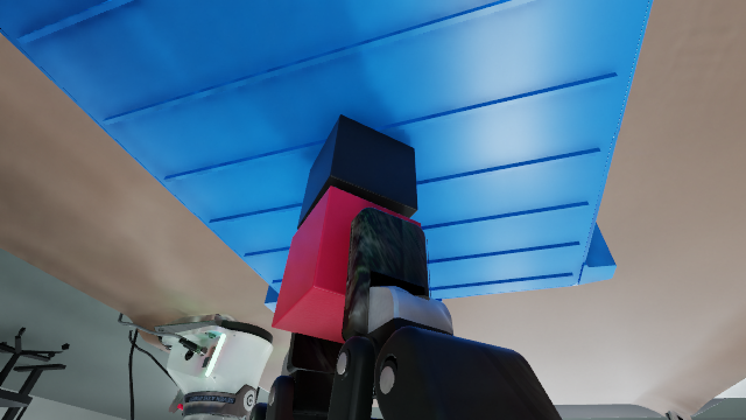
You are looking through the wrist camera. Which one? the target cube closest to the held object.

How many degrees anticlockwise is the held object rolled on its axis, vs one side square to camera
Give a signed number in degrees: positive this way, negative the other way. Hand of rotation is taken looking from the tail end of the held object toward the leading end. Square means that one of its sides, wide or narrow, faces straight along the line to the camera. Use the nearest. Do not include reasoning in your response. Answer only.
-24
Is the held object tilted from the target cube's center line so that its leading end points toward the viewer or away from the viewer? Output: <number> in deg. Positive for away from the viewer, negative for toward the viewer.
-2
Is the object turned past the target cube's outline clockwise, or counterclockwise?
clockwise
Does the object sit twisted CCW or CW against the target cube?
It sits twisted 2° CW.
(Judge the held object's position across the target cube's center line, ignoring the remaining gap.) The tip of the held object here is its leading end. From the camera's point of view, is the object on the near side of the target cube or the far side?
The near side.
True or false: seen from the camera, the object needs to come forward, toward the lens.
False
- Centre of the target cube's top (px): (354, 220)
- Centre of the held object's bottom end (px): (354, 230)
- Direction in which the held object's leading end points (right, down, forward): [0.05, -0.78, 0.63]
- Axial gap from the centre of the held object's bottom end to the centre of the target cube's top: 7 mm
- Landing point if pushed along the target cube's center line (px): (355, 216)
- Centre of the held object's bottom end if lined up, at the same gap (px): (353, 234)
